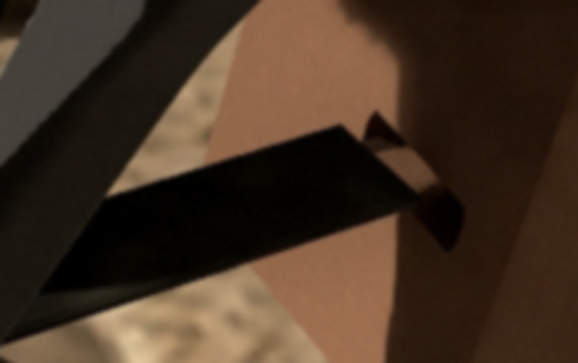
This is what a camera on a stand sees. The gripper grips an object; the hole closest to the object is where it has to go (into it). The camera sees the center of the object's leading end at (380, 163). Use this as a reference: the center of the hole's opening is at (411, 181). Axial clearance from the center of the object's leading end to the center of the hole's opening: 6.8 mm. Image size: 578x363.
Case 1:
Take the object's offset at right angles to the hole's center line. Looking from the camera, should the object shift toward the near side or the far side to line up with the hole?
Far side

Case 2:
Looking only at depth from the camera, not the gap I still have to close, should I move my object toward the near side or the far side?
Toward the far side.

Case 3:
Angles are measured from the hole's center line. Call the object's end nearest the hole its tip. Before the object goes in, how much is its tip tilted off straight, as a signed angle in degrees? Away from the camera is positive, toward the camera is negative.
+2.3°
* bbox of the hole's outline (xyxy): [357, 105, 468, 257]
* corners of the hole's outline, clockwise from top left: (372, 105), (468, 210), (451, 257), (357, 152)
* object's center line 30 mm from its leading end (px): (84, 259)
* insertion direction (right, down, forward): [0.78, -0.24, 0.57]
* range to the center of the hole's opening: 27.5 cm
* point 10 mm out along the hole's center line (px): (316, 202)
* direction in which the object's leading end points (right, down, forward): [0.74, -0.31, 0.60]
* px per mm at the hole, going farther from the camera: 7.0
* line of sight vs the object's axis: 52.2°
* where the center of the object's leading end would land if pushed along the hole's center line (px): (445, 149)
